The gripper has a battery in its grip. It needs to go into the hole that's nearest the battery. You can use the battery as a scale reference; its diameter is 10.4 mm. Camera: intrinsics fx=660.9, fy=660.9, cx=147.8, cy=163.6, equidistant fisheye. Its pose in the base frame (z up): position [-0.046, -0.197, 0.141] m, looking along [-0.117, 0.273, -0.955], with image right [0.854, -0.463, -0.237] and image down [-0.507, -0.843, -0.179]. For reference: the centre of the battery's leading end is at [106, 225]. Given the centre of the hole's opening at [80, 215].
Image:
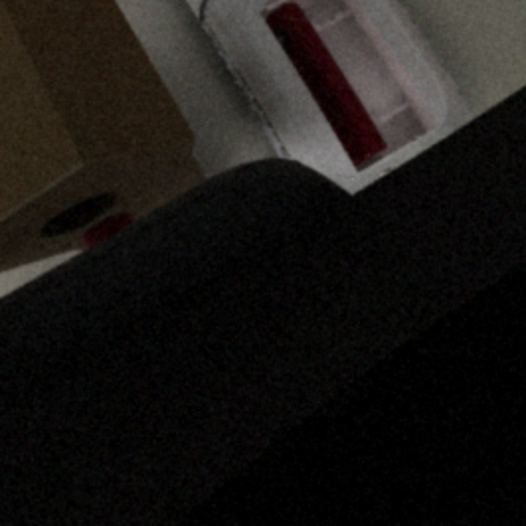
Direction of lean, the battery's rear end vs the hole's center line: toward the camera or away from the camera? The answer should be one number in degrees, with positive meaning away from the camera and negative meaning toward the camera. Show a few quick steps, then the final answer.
If it were straight, the battery would be seen about 77° from end-on
It's seen about 73° from end-on
Its rear end leans 77 - 73 = 4° toward the camera, so its leading end points away from the camera
So: -4

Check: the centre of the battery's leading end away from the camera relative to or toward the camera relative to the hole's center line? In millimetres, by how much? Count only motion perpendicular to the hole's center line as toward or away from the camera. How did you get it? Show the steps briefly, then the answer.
Leading end at [106, 225], hole at [80, 215]
Gap along the axis ≈ 3.3 mm
Pushed straight in, it lands at [98, 209]
Its miss has a component of 2.4 px away from the camera
Scale that way ≈ 1.43 px/mm
Offset = 2.4 / 1.43 = 1.7 mm
So: 1.7 mm away

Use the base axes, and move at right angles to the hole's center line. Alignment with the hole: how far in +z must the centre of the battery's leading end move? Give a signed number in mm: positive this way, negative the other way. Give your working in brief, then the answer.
Move right ≈ -3.2 mm, along [0.97, 0.00, -0.24]
Move away from the camera ≈ -1.7 mm, along [-0.24, 0.00, -0.97]
z: -3.2 × -0.24 + -1.7 × -0.97 = 2.4 mm
So: +2.4

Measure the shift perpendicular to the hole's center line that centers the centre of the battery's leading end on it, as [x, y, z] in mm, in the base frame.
[-2.8, 0.0, 2.4]

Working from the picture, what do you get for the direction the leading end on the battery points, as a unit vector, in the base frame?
[-0.02, 1.00, -0.07]

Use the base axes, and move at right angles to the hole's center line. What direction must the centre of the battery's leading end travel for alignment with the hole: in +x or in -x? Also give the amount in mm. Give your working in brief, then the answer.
Move right ≈ -3.2 mm, along [0.97, 0.00, -0.24]
Move away from the camera ≈ -1.7 mm, along [-0.24, 0.00, -0.97]
x: -3.2 × 0.97 + -1.7 × -0.24 = -2.7 mm
So: 2.7 mm -x

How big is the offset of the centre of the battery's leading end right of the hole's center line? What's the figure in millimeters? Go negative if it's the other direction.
+3.2

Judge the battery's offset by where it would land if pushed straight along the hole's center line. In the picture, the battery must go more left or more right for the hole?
More left
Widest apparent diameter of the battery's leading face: 58 px
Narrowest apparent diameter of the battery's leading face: 17 px
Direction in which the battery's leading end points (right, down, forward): [-0.46, -0.82, 0.34]
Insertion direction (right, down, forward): [-0.46, -0.84, 0.27]
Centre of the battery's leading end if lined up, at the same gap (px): [88, 231]
